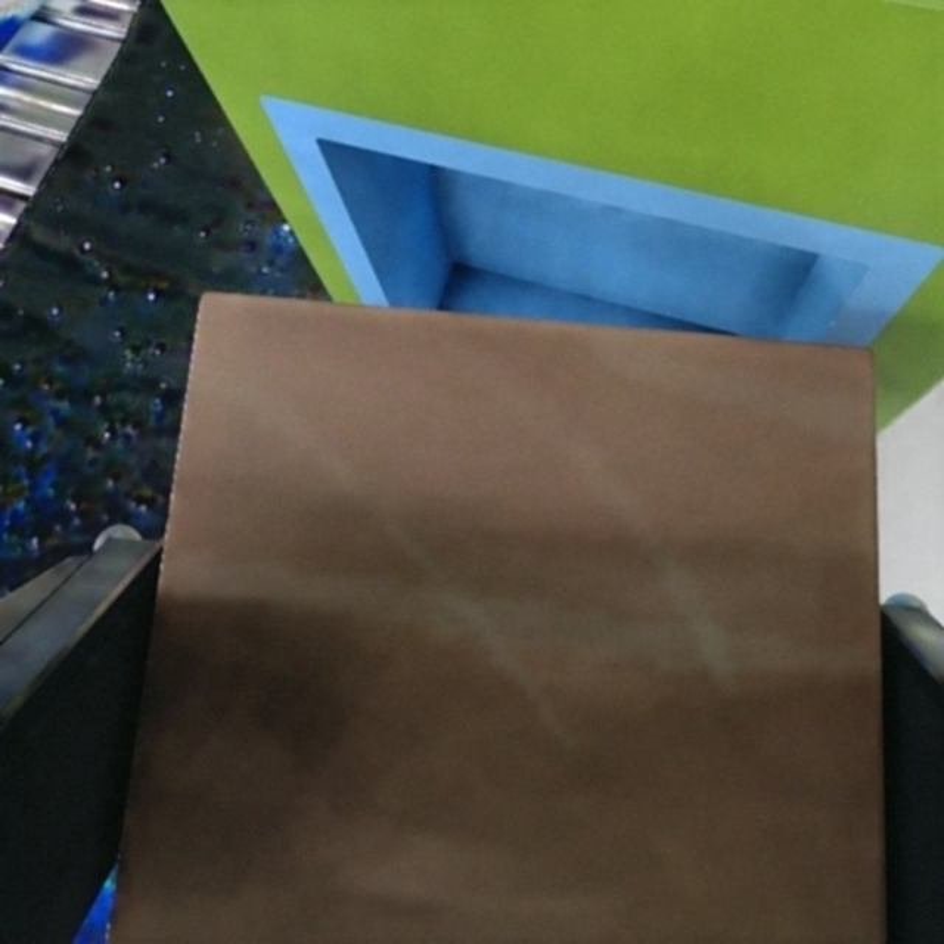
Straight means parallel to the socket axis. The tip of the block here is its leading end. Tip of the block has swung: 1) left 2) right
1
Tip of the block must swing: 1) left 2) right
2
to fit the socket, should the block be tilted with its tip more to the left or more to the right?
right
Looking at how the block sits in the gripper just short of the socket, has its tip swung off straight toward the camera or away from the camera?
Its tip has swung 2° toward the camera.
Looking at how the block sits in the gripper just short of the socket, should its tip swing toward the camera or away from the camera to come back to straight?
Its tip should swing 2° away from the camera.
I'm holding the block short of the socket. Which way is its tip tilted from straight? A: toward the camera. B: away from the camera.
A
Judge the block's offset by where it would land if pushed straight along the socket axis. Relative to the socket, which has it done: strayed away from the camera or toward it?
toward
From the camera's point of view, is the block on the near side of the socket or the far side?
The near side.
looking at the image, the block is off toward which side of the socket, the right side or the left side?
the left side
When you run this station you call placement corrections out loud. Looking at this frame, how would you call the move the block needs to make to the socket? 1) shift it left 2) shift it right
2
